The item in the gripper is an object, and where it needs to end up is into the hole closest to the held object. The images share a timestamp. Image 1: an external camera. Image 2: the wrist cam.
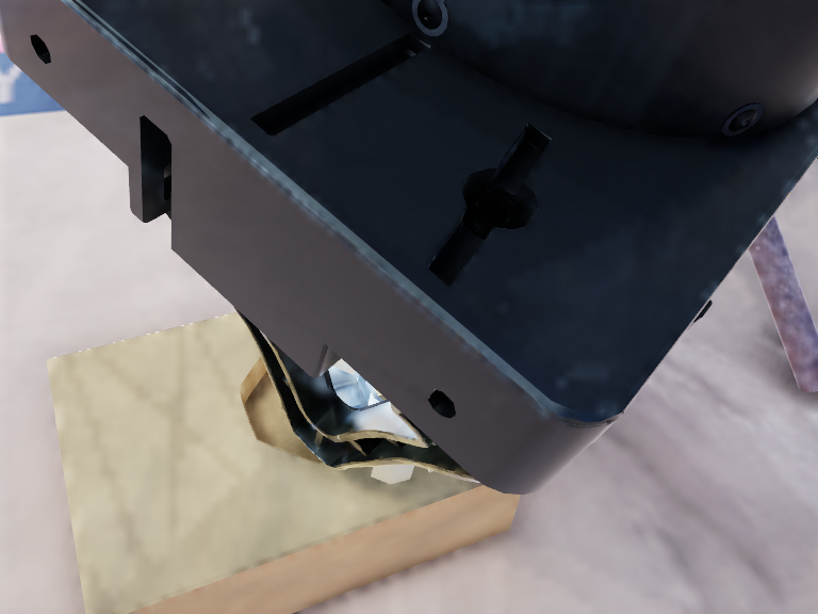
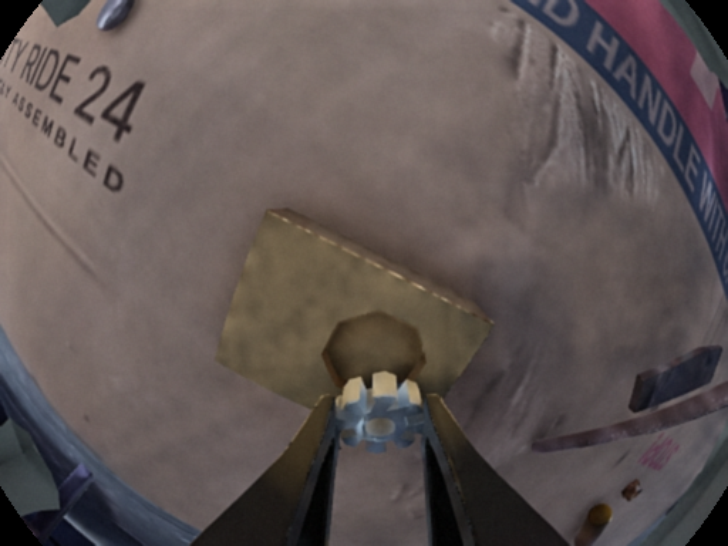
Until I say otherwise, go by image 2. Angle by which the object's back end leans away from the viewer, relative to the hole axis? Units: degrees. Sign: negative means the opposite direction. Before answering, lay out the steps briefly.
If it were straight, the object would be seen about 39° from end-on
It's seen about 46° from end-on
Its back end leans 46 - 39 = 7° away from the viewer, so its leading end points toward the viewer
Answer: +7
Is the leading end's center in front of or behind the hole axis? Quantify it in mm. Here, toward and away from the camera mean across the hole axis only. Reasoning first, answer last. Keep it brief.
Image 2: leading end at (379, 403), hole at (374, 359)
Image 1: leading end at (390, 415), hole at (324, 390)
Let g be the gap along the axis, d the offset away from image 2's camera, and s the offset to the right in image 2
s ≈ 1.8 mm
In image 2 it looks 16.8 mm out along the axis: 0.51 g + 0.86 d - 0.01 s = 16.8
In image 1 it looks -5.5 mm out along the axis: 0.62 g - 0.53 d + 0.57 s = -5.5
Solving: g = 4.1 mm, d = 17.1 mm
Answer: 17.1 mm behind
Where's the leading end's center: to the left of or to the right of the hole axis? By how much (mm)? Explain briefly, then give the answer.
Leading end at (379, 403), hole at (374, 359)
Gap along the axis ≈ 4.1 mm
Pushed straight in, it lands at (379, 397)
Its miss has a component of 4.9 px to the right
Scale that way ≈ 2.73 px/mm
Offset = 4.9 / 2.73 = 1.8 mm
Answer: 1.8 mm right
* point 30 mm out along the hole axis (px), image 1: (322, 294)
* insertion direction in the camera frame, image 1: [-0.07, 0.70, 0.71]
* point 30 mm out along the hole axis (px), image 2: (374, 415)
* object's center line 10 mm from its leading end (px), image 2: (380, 423)
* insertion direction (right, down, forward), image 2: [0.03, -0.23, 0.97]
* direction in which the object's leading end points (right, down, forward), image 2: [0.03, -0.34, 0.94]
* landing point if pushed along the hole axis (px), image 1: (389, 426)
